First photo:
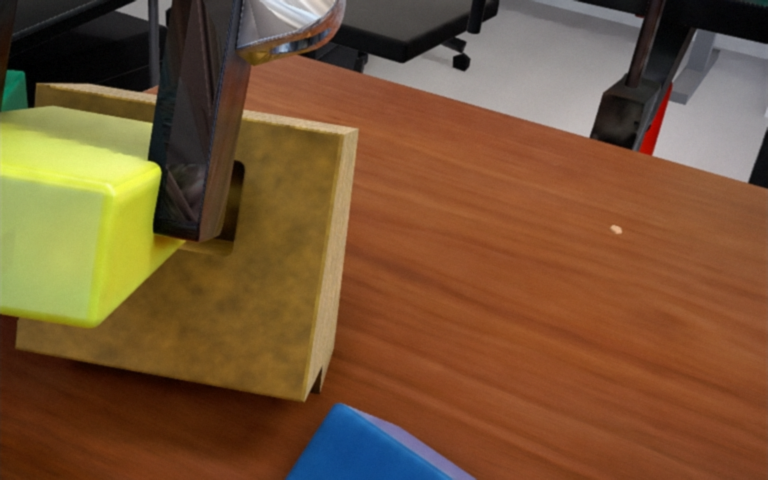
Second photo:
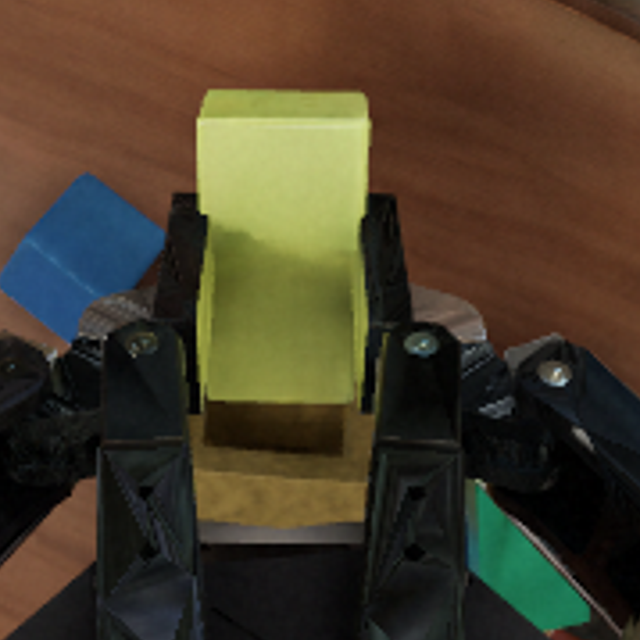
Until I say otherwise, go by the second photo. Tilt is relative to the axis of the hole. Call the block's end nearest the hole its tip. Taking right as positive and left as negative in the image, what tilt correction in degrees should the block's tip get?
-5.8°
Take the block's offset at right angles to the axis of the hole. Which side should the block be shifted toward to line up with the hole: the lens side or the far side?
the far side
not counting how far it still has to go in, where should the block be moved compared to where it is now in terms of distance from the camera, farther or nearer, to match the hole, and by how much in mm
farther, 8.1 mm
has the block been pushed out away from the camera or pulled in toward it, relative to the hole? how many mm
pulled in toward the camera, 8.1 mm
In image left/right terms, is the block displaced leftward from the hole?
Yes
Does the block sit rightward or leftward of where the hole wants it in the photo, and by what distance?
Leftward, 0.6 mm
